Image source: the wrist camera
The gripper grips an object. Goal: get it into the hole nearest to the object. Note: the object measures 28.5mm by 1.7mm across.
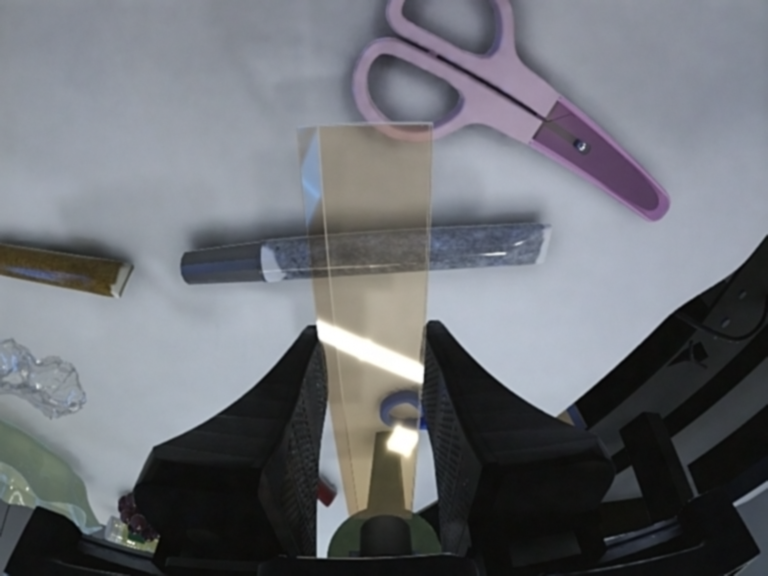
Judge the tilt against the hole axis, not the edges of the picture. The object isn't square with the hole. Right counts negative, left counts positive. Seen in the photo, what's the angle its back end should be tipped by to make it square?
6°
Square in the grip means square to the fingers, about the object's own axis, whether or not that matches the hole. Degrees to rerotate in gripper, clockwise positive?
-2°
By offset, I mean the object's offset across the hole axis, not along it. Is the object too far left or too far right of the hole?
right
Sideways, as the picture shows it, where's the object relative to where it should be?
Too far right
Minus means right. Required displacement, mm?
2.4 mm
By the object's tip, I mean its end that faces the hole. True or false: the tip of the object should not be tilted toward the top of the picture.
False
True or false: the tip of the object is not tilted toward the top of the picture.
True
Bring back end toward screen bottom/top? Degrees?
Toward screen bottom, 11°
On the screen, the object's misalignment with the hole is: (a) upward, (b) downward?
(a) upward
